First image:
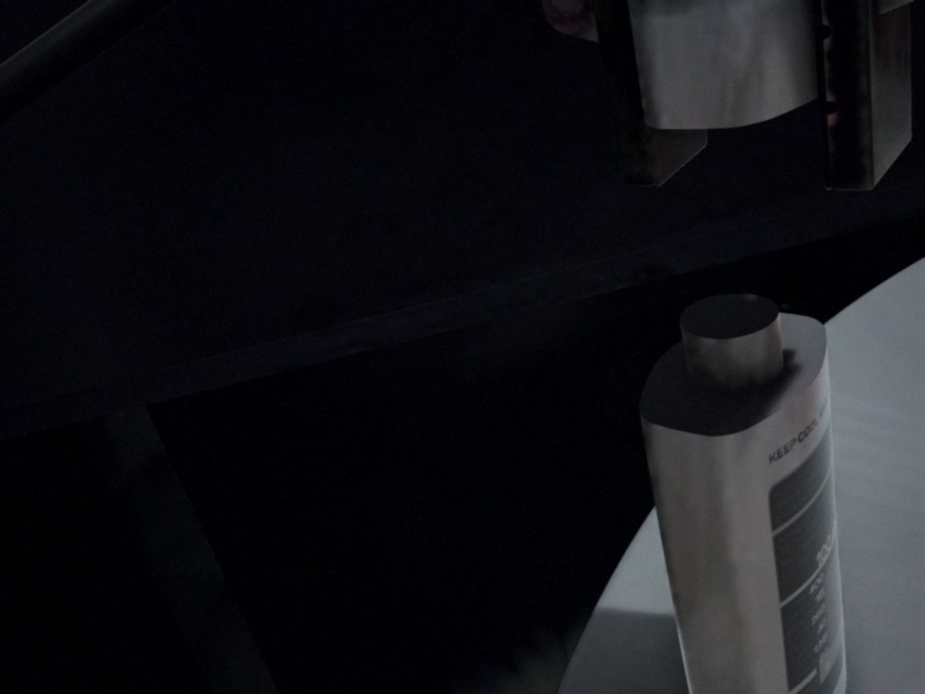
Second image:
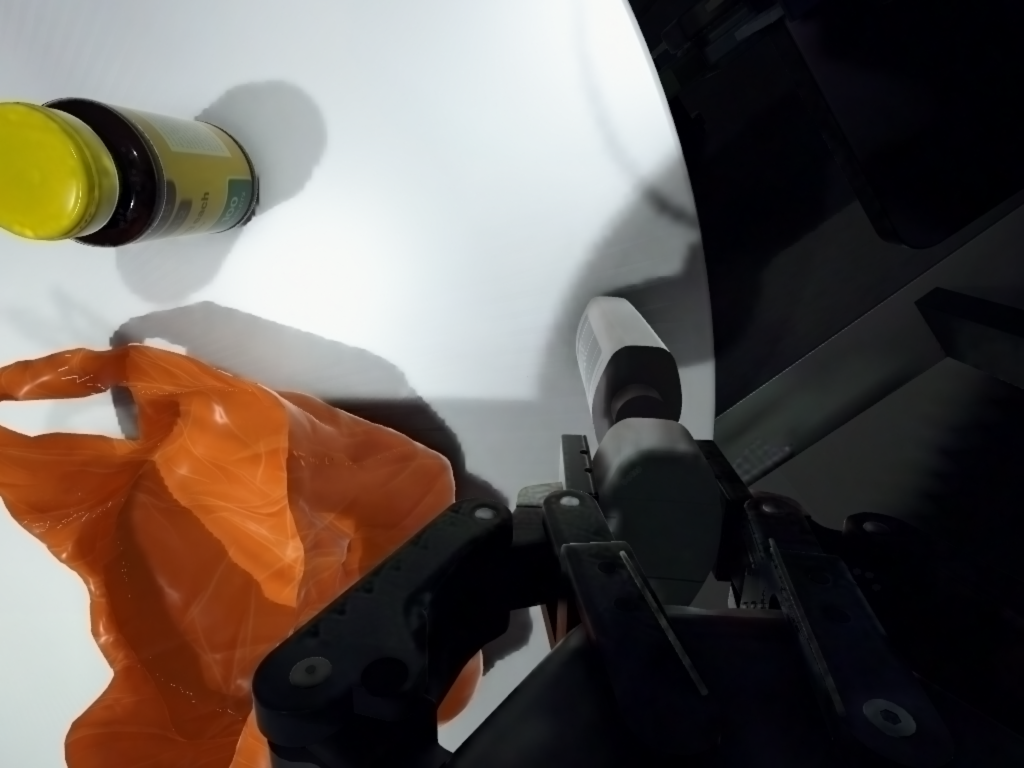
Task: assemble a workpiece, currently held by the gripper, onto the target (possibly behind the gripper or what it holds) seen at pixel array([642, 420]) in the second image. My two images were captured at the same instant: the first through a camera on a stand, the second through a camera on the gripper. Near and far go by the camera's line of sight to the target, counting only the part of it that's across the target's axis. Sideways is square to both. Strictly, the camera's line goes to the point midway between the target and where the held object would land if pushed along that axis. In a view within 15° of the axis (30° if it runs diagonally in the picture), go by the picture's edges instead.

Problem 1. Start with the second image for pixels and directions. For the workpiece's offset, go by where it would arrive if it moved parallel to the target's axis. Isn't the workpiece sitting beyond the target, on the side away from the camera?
Yes

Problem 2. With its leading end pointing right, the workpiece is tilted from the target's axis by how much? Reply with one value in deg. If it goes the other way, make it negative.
-0.4

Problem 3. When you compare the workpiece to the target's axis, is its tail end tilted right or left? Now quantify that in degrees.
right, 0.4°

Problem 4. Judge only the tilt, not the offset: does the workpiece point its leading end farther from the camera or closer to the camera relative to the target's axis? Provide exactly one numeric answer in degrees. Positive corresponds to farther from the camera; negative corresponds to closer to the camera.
0.2

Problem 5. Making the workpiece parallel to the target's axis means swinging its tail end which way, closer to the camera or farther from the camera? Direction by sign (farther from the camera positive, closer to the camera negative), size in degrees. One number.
0.2

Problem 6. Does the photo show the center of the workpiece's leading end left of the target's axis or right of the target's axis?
left

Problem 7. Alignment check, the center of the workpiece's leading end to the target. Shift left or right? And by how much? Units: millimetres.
right, 8 mm

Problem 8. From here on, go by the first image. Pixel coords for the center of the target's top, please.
(728, 314)

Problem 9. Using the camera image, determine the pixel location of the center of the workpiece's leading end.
(756, 81)

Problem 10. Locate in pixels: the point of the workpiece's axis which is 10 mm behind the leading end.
(751, 20)

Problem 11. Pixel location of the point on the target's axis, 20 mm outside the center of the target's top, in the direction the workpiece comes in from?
(717, 216)

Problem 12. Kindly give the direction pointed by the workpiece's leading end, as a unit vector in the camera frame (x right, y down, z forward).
[0.24, 0.86, 0.46]

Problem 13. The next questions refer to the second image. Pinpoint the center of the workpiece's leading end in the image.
(641, 496)

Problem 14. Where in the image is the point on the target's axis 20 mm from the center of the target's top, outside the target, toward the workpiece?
(653, 445)

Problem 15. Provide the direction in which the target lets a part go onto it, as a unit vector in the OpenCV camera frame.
[0.04, -0.32, 0.95]

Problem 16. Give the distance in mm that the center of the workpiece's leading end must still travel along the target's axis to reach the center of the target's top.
42 mm

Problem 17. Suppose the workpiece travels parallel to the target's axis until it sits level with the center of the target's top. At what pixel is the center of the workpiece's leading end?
(620, 433)

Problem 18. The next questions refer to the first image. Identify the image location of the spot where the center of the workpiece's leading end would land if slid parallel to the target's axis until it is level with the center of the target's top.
(775, 305)

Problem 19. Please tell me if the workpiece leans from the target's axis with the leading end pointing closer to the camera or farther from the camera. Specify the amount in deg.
farther, 0.2°
